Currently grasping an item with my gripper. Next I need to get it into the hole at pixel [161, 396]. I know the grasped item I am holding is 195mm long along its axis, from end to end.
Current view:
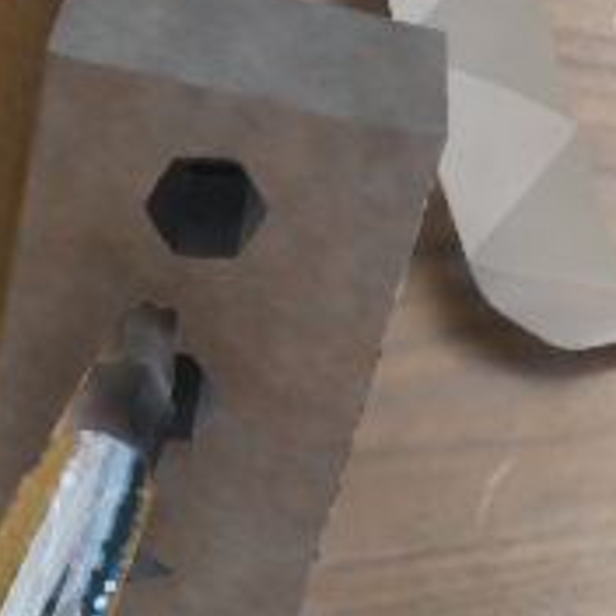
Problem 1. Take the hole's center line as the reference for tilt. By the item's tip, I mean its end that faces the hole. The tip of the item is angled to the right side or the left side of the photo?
It is angled to the right side.

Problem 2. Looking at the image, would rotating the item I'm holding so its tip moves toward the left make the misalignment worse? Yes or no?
No

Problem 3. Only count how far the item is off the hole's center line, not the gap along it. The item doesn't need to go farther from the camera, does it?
Yes, it does.

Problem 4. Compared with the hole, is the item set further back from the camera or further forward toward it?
Further forward

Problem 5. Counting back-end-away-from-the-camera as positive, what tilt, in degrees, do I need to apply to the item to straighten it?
3 degrees
